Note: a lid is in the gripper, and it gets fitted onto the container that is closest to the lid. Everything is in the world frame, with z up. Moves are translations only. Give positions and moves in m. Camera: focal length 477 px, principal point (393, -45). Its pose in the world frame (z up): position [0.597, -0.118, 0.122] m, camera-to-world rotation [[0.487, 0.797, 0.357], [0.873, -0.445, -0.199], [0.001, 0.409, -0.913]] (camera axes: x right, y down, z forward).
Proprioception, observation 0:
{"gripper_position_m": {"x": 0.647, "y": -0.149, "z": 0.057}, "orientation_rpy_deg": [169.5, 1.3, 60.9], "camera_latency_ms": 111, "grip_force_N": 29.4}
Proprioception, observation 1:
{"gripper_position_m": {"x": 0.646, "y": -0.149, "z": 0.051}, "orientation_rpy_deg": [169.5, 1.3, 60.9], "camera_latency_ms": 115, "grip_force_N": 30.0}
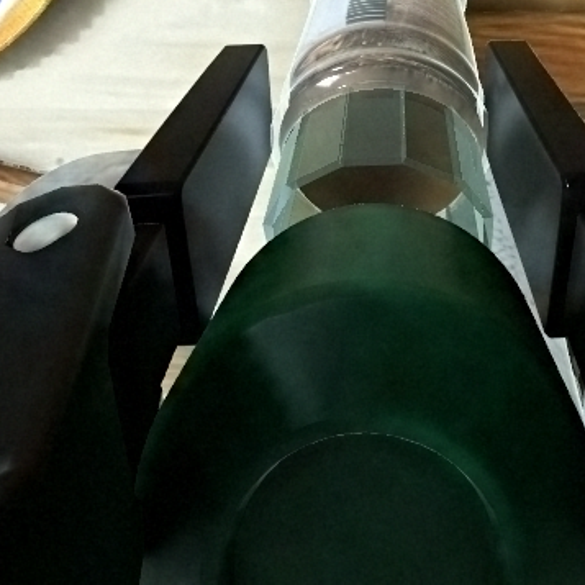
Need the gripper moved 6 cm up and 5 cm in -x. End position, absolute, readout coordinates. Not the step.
{"x": 0.596, "y": -0.149, "z": 0.111}
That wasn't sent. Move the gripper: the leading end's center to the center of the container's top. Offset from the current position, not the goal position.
{"x": 0.000, "y": 0.000, "z": -0.016}
